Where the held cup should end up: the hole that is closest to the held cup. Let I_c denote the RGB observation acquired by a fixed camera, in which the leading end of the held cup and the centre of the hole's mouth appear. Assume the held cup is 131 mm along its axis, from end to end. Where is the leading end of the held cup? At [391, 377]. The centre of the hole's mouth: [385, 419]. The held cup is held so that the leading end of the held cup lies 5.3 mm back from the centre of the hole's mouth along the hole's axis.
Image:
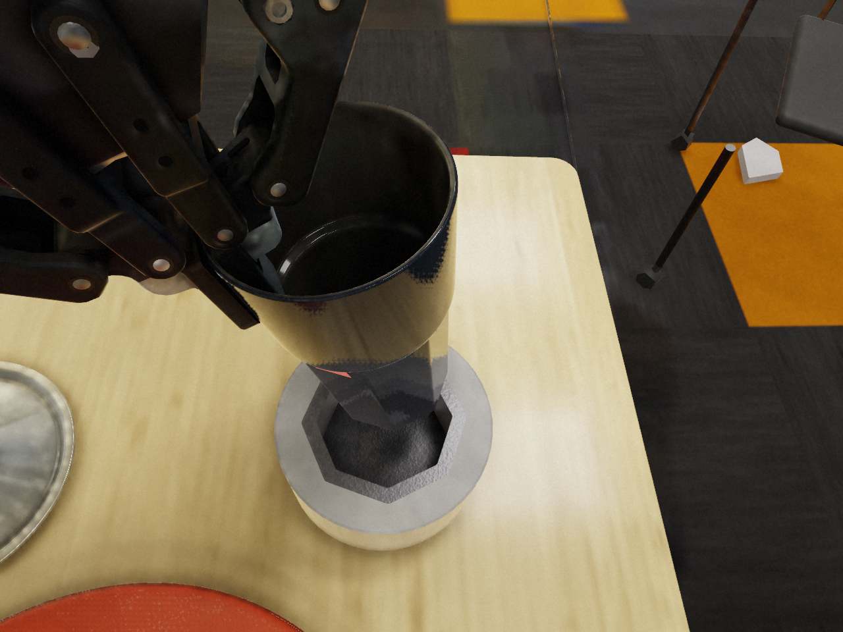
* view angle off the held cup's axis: 26°
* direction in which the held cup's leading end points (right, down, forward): [0.11, 0.51, 0.85]
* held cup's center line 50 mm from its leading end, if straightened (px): [394, 326]
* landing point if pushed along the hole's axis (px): [391, 382]
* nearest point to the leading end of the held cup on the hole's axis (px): [385, 414]
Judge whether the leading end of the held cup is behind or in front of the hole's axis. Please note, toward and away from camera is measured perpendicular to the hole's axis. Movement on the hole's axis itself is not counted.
behind
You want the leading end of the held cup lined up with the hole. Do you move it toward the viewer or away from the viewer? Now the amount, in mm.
toward, 19.2 mm
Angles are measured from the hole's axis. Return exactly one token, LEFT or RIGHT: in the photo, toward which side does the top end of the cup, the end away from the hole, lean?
LEFT
